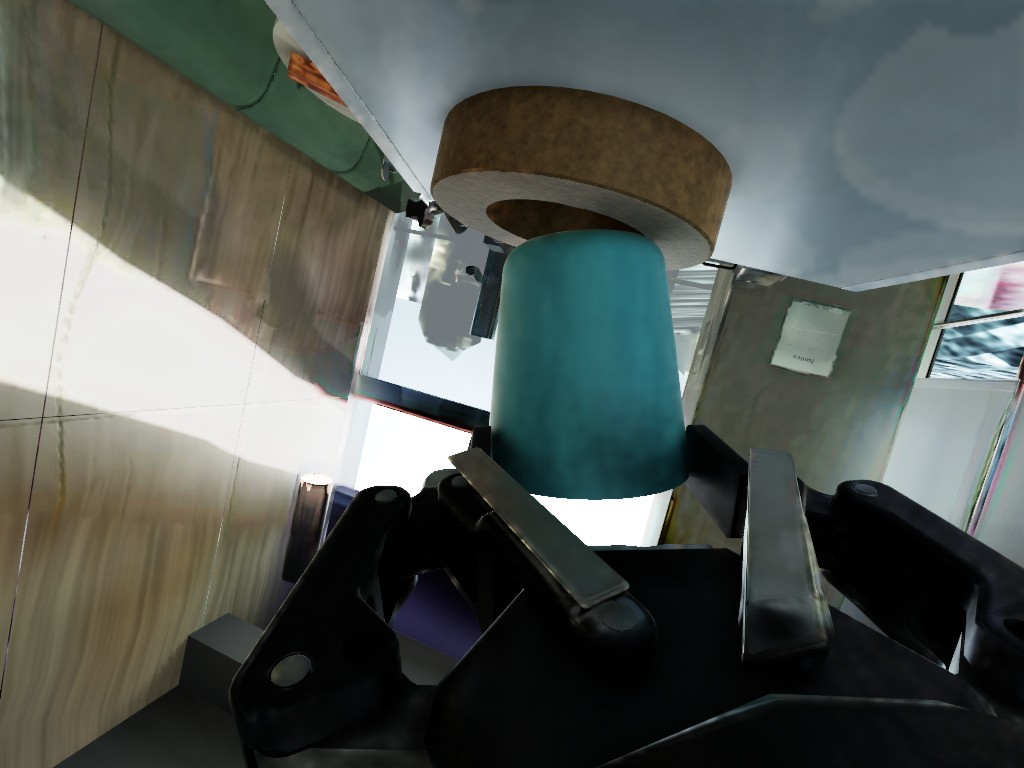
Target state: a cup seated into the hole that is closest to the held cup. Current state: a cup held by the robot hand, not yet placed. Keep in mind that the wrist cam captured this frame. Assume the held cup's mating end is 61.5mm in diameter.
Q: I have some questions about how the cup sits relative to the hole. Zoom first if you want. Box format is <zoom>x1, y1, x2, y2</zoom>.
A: <zoom>410, 90, 910, 590</zoom>
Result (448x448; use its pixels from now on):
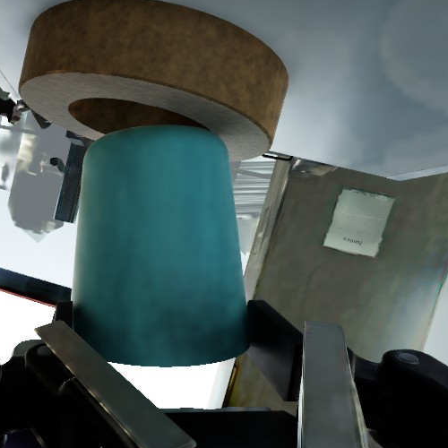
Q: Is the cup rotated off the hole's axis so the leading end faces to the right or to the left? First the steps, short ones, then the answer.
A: Leading end at (153, 136)
50 mm back along its center line: (155, 257)
If it were straight, that would be at (124, 254)
The difference has a component of 30.7 px to the right
At about 2.37 px/mm, that's 30.7 / 2.37 = 13.0 mm
Its tail end leans asin(13.0 / 50) = 15° that way, so its leading end points to the left
=> Left
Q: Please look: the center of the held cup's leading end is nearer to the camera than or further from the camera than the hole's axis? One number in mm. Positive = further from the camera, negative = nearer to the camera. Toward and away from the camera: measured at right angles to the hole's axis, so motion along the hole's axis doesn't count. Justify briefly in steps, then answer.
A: Leading end at (153, 136), hole at (140, 127)
Gap along the axis ≈ 6.6 mm
Pushed straight in, it lands at (157, 120)
Its miss has a component of 10.2 px nearer to the camera
Scale that way ≈ 0.65 px/mm
Offset = 10.2 / 0.65 = 15.7 mm
=> -15.7
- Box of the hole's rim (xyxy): [68, 98, 215, 150]
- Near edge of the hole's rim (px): (144, 103)
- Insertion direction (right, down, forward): [0.23, -0.97, -0.09]
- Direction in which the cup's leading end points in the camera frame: [-0.03, -1.00, -0.09]
